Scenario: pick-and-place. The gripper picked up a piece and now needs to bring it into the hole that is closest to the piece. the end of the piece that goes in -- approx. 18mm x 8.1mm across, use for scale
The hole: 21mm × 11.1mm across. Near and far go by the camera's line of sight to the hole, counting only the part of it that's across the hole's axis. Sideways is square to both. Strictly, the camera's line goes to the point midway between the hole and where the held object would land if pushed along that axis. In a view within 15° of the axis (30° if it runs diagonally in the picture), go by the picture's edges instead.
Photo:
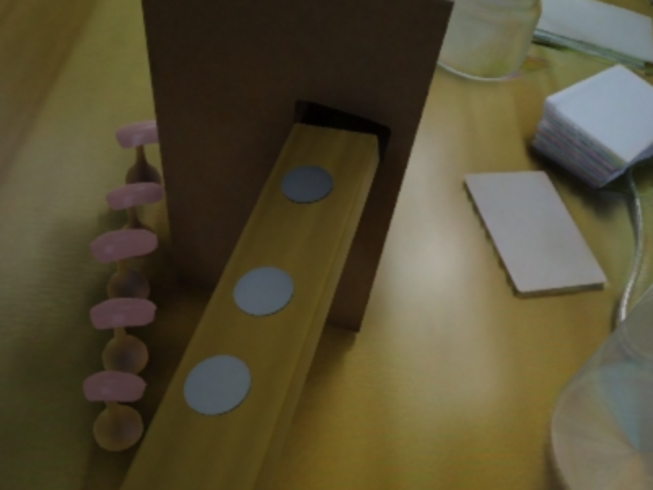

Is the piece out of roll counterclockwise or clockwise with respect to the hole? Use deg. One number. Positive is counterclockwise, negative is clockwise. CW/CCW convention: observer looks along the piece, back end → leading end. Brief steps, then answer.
Across its leading end, its midline runs from (296, 135) to (379, 147)
Matched to the hole, that would run from (296, 128) to (378, 154)
So it's rolled about 12° counterclockwise
Final answer: 12
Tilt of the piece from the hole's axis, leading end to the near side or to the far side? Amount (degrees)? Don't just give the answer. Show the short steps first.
Leading end at (337, 141)
50 mm back along its center line: (254, 345)
If it were straight, that would be at (256, 334)
The difference has a component of 11.4 px to the far side
At about 3.14 px/mm, that's 11.4 / 3.14 = 3.6 mm
Its back end leans asin(3.6 / 50) = 4° that way, so its leading end points to the near side
Final answer: Near side, 4°
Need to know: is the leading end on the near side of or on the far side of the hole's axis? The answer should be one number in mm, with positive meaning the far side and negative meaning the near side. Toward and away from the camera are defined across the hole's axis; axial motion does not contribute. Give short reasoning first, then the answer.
Leading end at (337, 141), hole at (340, 132)
Gap along the axis ≈ 5.2 mm
Pushed straight in, it lands at (343, 126)
Its miss has a component of 6.2 px to the near side
Scale that way ≈ 3.59 px/mm
Offset = 6.2 / 3.59 = 1.7 mm
Final answer: -1.7
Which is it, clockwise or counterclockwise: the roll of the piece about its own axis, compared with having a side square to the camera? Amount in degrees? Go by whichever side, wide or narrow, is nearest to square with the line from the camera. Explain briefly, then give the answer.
Across its leading end, its midline runs from (296, 135) to (379, 147)
Square to the camera, that would run from (297, 123) to (377, 159)
So it's rolled about 21° counterclockwise
Final answer: Counterclockwise, 21°
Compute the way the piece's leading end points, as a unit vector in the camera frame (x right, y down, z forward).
[0.19, -0.79, 0.58]
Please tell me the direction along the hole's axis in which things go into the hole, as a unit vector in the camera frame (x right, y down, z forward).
[0.17, -0.75, 0.64]
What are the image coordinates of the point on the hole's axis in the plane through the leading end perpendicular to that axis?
(334, 147)
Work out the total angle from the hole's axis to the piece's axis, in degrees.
4°
